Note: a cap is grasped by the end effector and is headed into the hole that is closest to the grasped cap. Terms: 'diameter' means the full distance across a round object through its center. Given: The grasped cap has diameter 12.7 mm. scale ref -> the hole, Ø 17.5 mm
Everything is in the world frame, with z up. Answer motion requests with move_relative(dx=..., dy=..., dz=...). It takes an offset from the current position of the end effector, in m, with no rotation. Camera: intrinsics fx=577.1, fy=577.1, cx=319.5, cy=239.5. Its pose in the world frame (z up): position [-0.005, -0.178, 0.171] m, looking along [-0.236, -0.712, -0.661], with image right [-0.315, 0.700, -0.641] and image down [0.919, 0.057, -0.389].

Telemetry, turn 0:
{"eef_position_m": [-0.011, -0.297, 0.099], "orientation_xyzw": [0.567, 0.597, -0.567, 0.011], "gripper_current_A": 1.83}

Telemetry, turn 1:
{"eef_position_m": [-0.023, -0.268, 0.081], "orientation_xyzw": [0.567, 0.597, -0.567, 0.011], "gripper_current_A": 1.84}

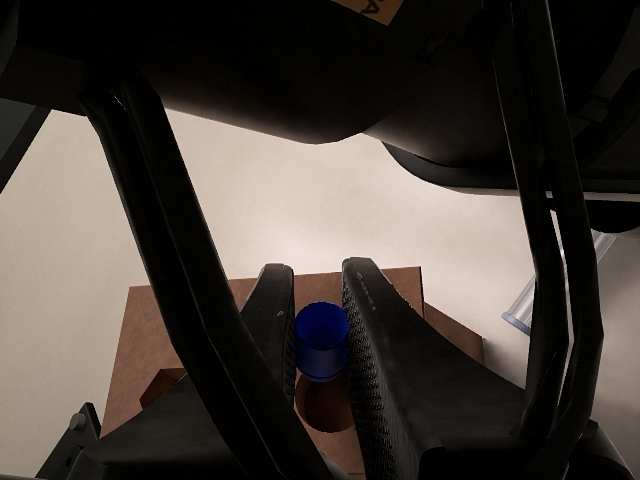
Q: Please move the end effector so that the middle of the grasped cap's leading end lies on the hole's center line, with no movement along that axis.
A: move_relative(dx=0.005, dy=0.003, dz=-0.001)
